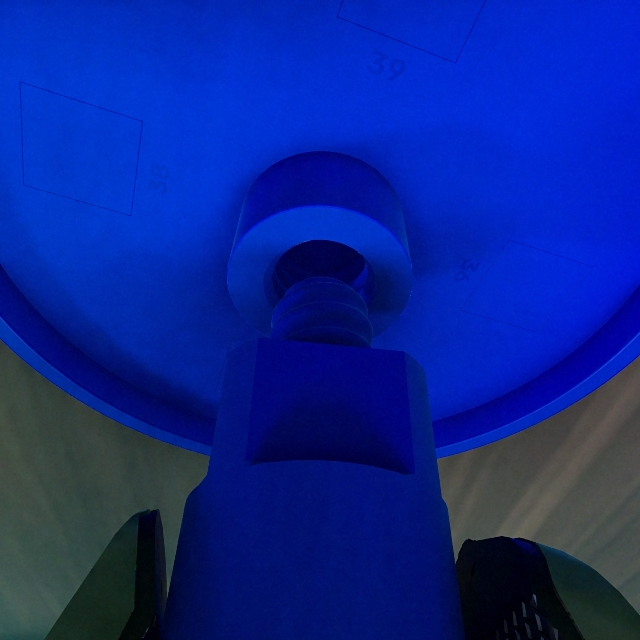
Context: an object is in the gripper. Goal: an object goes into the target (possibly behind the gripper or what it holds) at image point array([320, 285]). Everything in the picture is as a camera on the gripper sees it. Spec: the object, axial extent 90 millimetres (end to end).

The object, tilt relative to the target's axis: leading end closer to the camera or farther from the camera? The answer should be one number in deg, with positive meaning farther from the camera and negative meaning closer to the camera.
-6.7
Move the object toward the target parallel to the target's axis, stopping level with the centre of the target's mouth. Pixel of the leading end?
(322, 285)
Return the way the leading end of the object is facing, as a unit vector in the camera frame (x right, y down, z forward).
[0.02, -0.76, 0.65]
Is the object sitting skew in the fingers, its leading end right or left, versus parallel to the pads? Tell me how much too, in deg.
left, 0.6 deg
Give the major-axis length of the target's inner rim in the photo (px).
111 px
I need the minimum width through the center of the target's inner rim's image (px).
86 px
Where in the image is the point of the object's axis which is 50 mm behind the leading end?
(315, 523)
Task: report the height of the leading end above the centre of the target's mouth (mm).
5.8 mm
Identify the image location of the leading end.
(321, 301)
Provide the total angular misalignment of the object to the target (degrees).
6.7 deg
